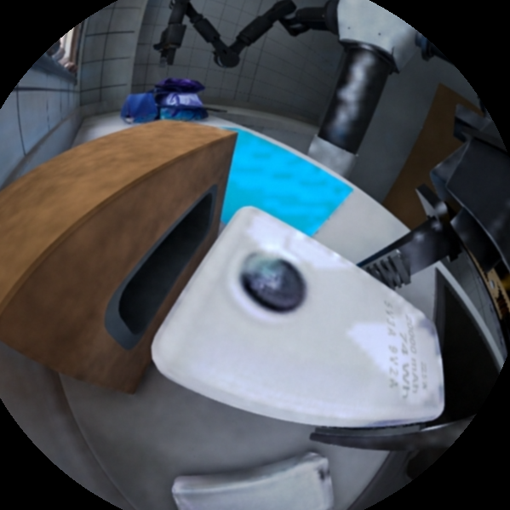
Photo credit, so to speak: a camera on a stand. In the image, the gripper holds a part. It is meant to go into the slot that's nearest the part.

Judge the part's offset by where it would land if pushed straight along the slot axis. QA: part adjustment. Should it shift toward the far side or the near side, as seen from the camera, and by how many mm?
Far side, 10.2 mm
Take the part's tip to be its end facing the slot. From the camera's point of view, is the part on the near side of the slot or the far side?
The near side.
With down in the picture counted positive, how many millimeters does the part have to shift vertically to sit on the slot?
-3.1 mm
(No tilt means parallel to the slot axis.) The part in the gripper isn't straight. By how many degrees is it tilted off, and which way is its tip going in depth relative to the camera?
5.2°, tip toward the camera
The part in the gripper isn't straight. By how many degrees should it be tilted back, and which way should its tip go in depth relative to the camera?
5.2°, tip away from the camera
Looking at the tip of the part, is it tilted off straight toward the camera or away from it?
Toward
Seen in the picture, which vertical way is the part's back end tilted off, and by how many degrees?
Down, 6.6°
